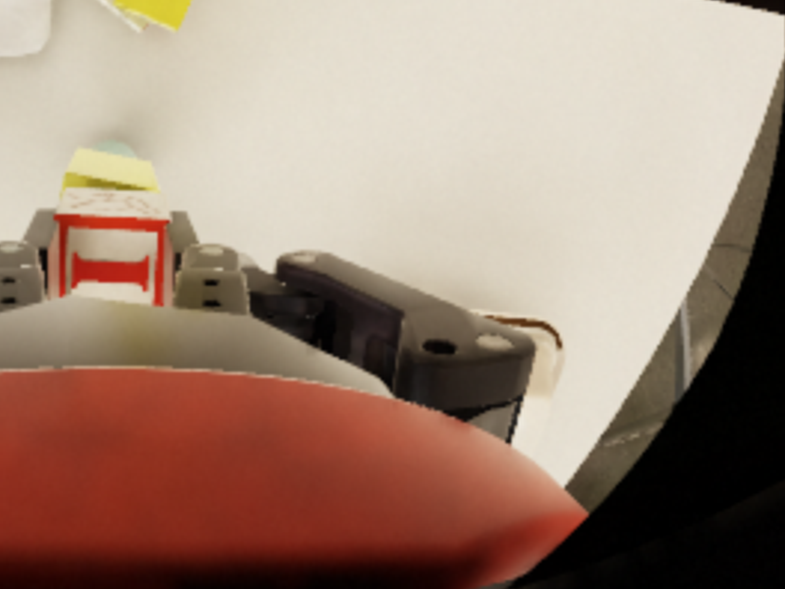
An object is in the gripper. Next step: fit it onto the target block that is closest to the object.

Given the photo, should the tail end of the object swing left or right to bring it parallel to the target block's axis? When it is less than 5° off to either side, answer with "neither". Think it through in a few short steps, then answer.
Leading end at (113, 238)
20 mm back along its center line: (111, 260)
If it were straight, that would be at (112, 257)
The difference has a component of 1.5 px left
At about 3.72 px/mm, that's 1.5 / 3.72 = 0.4 mm
Its tail end leans asin(0.4 / 20) = 1° that way, so its leading end points right
=> neither
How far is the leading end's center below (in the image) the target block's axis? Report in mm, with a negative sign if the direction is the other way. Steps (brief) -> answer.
Leading end at (113, 238), target block at (103, 227)
Gap along the axis ≈ 3.8 mm
Pushed straight on, it lands at (113, 235)
Its miss has a component of 7.1 px down in the image
Scale that way ≈ 3.2 px/mm
Offset = 7.1 / 3.2 = 2.2 mm
=> 2.2
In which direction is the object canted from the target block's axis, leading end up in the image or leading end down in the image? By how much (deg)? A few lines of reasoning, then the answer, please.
Leading end at (113, 238)
20 mm back along its center line: (111, 260)
If it were straight, that would be at (112, 257)
The difference has a component of 2.6 px down in the image
At about 3.55 px/mm, that's 2.6 / 3.55 = 0.7 mm
Its tail end leans asin(0.7 / 20) = 2° that way, so its leading end points up in the image
=> Up, 2°
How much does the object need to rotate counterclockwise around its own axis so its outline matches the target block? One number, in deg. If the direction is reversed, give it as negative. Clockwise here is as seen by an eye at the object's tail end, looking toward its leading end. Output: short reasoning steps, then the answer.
Across its leading end, its midline runs from (63, 235) to (163, 240)
Matched to the target block, that would run from (64, 228) to (162, 247)
So it's rolled about 9° counterclockwise
=> -9
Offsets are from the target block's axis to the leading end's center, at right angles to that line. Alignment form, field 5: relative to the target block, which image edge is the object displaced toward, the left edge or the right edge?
Right edge
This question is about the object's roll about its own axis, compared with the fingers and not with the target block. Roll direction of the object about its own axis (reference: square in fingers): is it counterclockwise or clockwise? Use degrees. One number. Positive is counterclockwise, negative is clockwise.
-2
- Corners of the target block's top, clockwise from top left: (64, 171), (161, 190), (140, 282), (46, 264)
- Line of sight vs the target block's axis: 14°
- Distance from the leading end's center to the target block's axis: 3.8 mm
